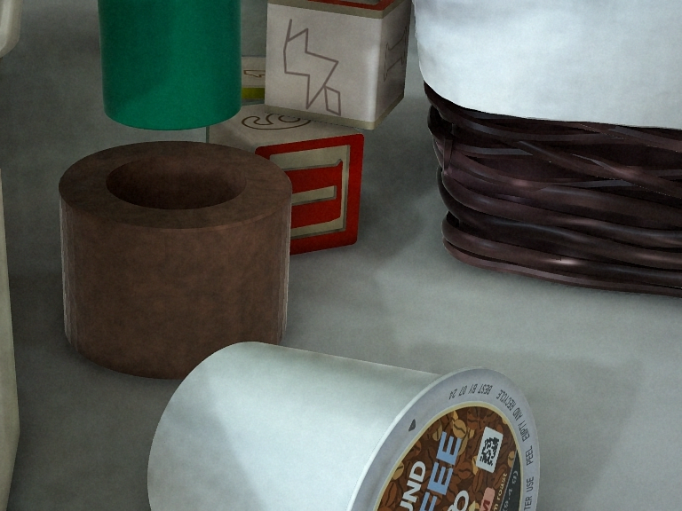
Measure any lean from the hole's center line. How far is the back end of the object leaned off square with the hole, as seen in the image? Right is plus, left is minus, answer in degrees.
-2°
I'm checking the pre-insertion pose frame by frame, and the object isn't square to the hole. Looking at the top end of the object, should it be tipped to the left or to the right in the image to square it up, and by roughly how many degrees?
To the right, about 2°
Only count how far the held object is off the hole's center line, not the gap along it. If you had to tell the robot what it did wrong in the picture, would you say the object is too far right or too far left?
I'd say it's too far left.
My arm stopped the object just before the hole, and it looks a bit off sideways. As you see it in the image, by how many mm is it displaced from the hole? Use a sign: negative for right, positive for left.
+0.8 mm
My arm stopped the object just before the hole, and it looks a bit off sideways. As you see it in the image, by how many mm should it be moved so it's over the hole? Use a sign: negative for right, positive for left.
-0.8 mm
